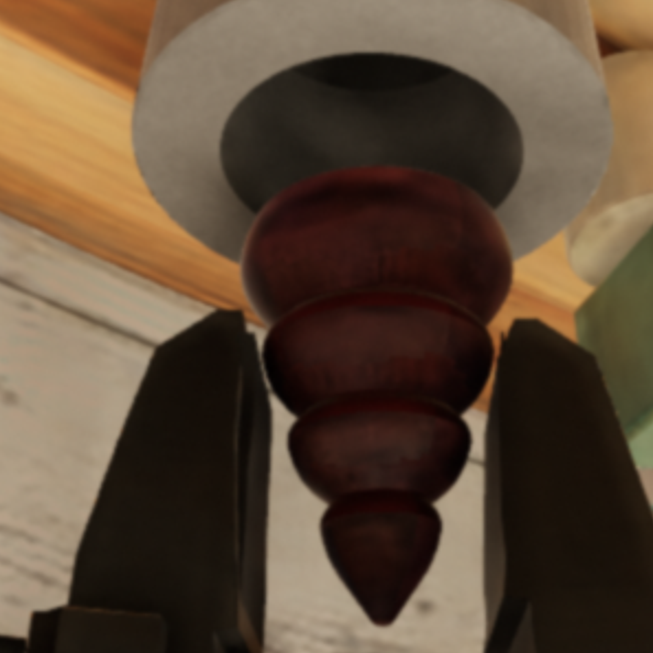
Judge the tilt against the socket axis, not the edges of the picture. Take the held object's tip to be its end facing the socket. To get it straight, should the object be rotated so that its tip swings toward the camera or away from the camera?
Away from the camera
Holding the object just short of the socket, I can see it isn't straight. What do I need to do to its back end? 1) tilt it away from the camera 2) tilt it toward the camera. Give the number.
2
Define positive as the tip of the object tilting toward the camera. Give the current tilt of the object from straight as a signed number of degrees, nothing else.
3.9
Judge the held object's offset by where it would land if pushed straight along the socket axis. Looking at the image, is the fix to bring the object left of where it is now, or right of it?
The fix is to bring it left.
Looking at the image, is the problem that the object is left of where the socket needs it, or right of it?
It's right of it.
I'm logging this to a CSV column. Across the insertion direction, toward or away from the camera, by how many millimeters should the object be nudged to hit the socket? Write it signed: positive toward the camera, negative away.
7.3
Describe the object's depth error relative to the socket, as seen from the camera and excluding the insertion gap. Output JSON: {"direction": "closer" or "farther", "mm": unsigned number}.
{"direction": "farther", "mm": 7.3}
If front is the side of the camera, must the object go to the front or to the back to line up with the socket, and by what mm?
To the front, 7.3 mm.
